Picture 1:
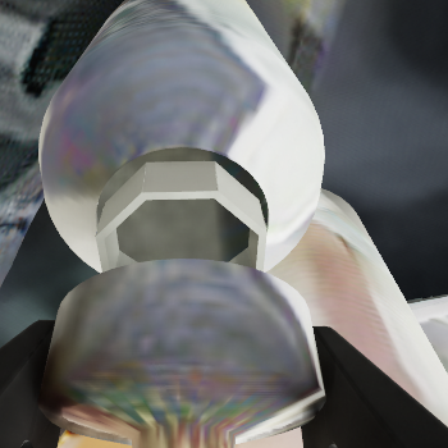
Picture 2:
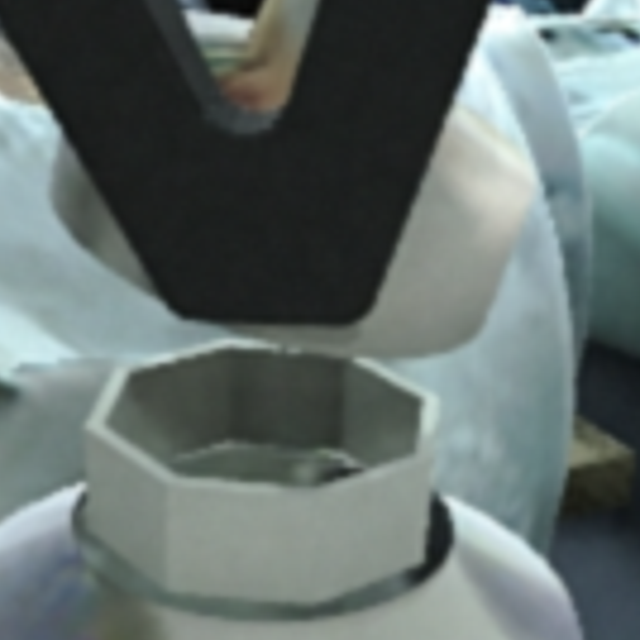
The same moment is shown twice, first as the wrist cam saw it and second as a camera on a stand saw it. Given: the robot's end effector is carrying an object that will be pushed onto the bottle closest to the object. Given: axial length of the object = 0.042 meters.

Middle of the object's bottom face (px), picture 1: [185, 324]
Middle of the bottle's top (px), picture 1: [182, 261]
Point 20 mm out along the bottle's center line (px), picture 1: [180, 355]
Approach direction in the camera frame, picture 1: [-0.03, -0.58, 0.82]
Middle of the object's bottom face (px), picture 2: [273, 251]
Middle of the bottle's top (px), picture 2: [268, 410]
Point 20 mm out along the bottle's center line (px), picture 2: [272, 187]
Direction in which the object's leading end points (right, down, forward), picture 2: [-0.32, 0.80, 0.51]
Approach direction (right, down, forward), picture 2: [-0.07, 0.85, 0.52]
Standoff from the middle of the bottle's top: 14.3 mm
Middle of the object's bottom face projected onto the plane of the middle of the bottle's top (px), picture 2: [269, 407]
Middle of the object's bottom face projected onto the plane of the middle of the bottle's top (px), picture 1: [185, 261]

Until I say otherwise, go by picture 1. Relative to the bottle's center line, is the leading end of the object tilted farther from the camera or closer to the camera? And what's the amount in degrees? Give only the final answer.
Closer, 14°

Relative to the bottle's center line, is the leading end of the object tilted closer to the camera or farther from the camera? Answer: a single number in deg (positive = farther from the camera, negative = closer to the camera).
-14

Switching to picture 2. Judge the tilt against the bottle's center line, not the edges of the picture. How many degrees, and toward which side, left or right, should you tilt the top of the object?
14 degrees, left

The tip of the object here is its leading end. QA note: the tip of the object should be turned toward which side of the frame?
Right

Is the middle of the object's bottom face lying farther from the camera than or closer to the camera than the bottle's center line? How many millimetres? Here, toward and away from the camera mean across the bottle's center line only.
Farther, 0.5 mm

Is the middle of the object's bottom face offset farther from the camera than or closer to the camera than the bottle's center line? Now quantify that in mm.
Farther, 0.5 mm
